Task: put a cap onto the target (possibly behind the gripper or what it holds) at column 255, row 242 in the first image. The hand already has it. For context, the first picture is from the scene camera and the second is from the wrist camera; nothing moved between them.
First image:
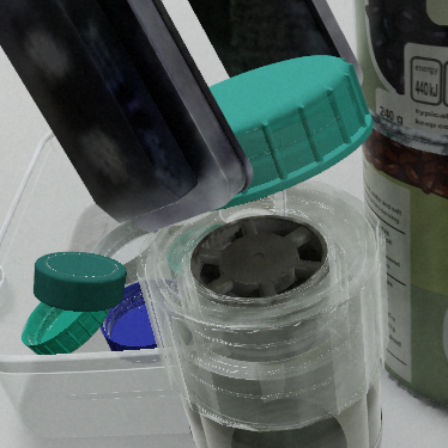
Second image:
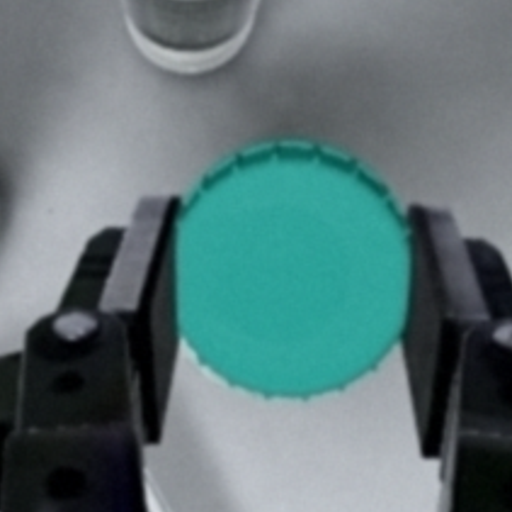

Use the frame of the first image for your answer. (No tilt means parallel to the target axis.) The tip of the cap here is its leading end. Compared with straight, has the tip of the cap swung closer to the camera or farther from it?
closer
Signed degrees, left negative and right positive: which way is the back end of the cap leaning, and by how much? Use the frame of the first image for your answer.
-11°
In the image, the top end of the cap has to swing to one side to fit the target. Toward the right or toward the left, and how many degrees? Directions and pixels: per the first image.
Toward the right, 11°
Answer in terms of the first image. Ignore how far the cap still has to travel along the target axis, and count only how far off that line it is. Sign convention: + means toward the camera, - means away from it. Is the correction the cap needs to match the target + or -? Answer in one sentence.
The correction is -.
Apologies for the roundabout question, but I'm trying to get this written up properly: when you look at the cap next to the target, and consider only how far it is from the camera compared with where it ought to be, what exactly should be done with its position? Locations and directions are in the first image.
Move it farther from the camera
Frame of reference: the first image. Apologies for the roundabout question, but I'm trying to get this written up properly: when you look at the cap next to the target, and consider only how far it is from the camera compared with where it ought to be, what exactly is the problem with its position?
It's too close to the camera
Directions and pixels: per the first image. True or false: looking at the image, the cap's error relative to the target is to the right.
True
